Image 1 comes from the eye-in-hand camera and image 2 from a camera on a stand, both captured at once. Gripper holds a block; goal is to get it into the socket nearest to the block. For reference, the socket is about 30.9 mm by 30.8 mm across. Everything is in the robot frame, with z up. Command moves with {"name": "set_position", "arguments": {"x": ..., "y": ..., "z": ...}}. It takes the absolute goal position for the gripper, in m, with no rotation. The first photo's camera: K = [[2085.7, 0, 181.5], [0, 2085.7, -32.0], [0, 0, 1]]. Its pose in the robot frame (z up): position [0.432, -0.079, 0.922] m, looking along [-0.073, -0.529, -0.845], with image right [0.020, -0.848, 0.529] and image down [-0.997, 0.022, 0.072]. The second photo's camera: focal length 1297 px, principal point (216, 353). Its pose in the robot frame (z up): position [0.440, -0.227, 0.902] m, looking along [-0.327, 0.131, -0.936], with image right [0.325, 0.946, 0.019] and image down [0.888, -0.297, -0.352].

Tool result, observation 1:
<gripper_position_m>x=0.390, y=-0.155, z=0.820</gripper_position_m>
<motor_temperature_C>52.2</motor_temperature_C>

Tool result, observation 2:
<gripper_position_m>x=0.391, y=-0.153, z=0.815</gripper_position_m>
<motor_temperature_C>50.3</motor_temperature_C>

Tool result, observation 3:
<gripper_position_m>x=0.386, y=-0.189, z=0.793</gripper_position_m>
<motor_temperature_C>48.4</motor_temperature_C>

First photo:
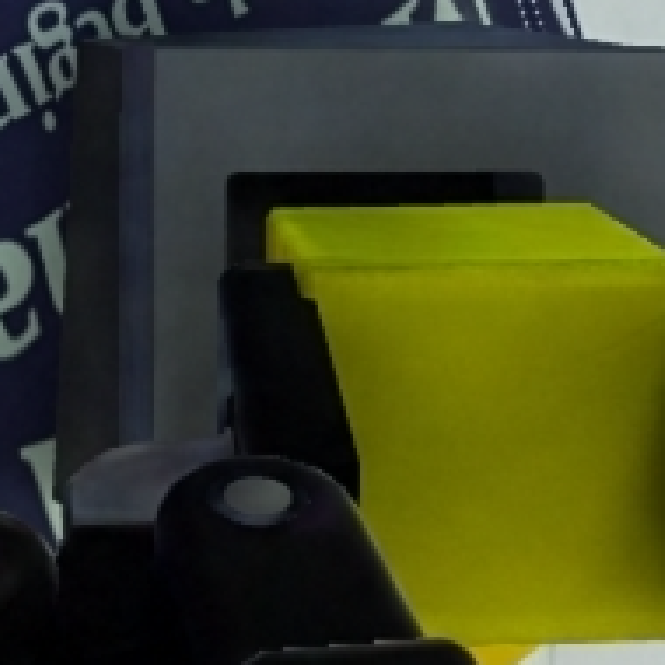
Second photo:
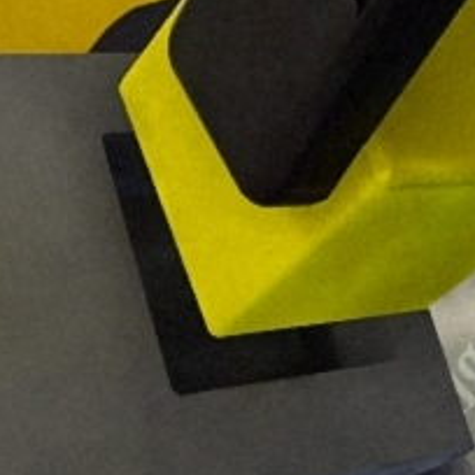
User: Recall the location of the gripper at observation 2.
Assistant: x=0.391, y=-0.153, z=0.815

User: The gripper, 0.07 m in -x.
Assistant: {"name": "set_position", "arguments": {"x": 0.316, "y": -0.189, "z": 0.793}}
